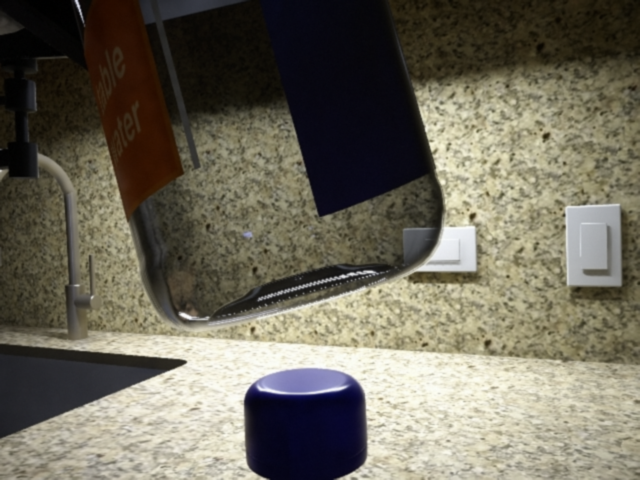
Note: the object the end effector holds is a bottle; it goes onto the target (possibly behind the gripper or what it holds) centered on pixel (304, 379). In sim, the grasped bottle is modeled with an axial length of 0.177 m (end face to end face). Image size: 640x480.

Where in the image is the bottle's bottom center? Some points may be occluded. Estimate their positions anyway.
[304, 301]
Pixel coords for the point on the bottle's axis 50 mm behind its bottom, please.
[247, 87]
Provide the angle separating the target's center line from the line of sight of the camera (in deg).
74°
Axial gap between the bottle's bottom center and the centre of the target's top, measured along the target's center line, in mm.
22.2 mm
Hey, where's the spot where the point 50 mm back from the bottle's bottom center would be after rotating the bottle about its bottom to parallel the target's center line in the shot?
[295, 74]
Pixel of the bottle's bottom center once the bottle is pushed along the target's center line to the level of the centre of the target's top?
[308, 399]
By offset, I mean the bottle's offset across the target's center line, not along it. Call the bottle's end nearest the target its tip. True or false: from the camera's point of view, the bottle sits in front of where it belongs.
True
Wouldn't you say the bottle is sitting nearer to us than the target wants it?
Yes
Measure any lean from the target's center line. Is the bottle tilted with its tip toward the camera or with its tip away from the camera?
It's tilted 5° with its tip toward the camera.
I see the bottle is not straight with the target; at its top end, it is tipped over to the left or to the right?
It is tipped to the left.
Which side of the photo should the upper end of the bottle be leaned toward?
The right.
